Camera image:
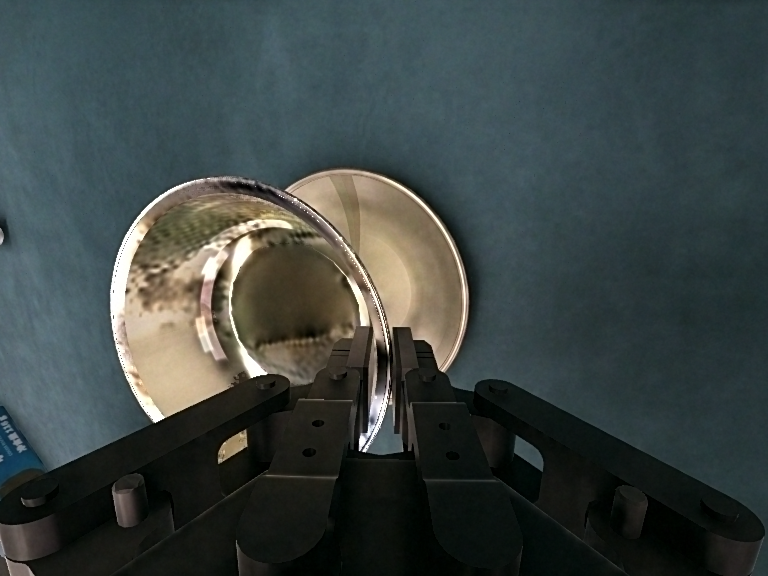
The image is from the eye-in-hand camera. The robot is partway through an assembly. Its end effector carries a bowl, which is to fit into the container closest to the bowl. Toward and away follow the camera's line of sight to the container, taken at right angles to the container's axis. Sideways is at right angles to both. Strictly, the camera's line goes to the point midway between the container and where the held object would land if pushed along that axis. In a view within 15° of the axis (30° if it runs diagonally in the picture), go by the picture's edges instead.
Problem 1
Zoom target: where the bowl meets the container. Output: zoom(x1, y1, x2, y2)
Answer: zoom(140, 30, 590, 480)
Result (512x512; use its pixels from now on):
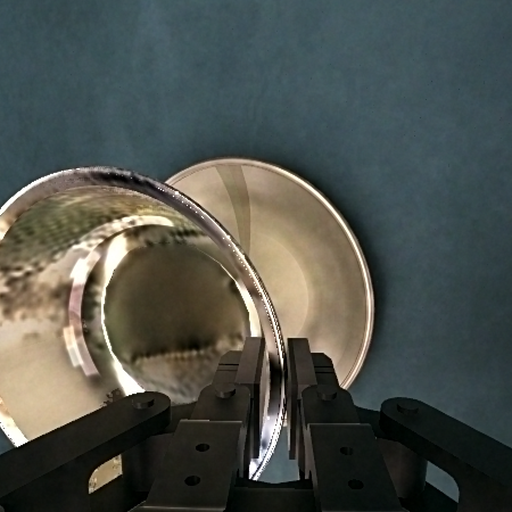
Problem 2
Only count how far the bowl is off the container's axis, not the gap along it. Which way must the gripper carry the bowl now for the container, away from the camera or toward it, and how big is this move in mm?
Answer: Toward the camera, 9.1 mm.
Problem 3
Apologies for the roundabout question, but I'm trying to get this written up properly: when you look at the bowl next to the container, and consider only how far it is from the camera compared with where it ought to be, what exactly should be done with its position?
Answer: Move it closer to the camera
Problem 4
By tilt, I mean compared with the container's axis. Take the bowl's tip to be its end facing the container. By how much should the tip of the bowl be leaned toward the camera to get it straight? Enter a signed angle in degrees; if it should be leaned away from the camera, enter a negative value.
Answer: 5°
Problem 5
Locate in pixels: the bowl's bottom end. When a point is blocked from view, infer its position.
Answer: (174, 325)
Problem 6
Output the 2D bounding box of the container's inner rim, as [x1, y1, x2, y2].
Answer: [129, 164, 365, 422]
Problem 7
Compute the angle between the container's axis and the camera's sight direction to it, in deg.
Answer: 32°
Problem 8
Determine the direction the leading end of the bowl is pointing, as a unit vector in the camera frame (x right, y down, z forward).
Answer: [0.32, -0.21, 0.92]
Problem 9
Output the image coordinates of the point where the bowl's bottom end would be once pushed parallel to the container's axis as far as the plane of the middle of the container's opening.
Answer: (218, 303)
